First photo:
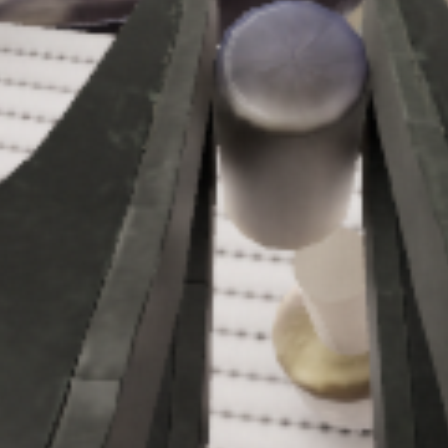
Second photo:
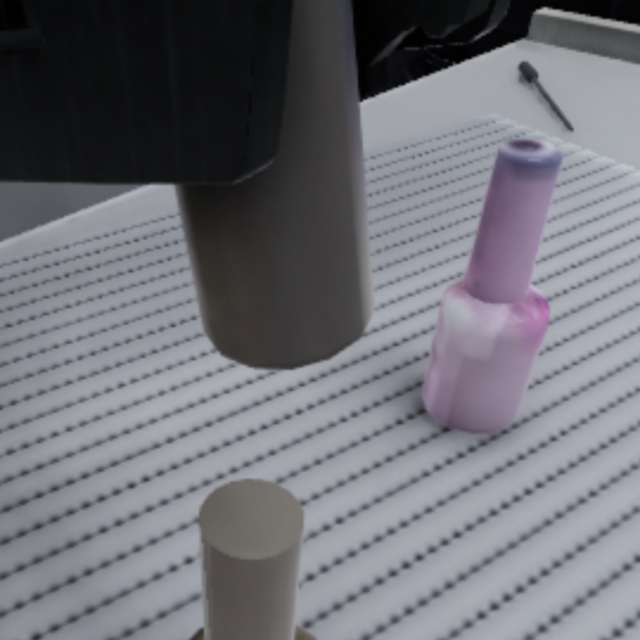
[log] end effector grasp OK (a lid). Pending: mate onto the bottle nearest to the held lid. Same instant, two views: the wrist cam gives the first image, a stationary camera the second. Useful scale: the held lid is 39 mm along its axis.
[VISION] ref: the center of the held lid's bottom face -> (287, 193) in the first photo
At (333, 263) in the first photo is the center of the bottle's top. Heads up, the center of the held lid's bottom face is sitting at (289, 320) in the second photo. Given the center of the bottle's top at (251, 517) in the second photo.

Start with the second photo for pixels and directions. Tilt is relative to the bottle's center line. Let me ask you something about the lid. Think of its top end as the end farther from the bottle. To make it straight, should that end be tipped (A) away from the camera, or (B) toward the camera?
A
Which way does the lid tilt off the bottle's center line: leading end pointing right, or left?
right
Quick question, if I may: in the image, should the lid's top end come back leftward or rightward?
It should come back 9° rightward.
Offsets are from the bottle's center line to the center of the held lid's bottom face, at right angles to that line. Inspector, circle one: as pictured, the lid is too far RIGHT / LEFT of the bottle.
Right
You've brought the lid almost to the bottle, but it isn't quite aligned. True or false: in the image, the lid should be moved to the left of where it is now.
True
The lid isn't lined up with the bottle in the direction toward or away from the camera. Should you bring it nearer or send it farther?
Nearer
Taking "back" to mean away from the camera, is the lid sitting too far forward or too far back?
too far back
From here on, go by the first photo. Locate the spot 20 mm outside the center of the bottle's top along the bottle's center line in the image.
(319, 213)
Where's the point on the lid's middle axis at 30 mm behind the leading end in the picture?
(290, 99)
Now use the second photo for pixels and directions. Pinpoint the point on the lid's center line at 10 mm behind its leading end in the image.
(275, 222)
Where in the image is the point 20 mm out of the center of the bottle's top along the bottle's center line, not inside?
(255, 376)
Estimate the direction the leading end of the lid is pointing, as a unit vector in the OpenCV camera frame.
[0.17, 0.73, 0.66]
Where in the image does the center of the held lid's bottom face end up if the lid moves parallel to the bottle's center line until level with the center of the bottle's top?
(278, 505)
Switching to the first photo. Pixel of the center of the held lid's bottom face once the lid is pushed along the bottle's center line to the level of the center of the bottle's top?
(309, 259)
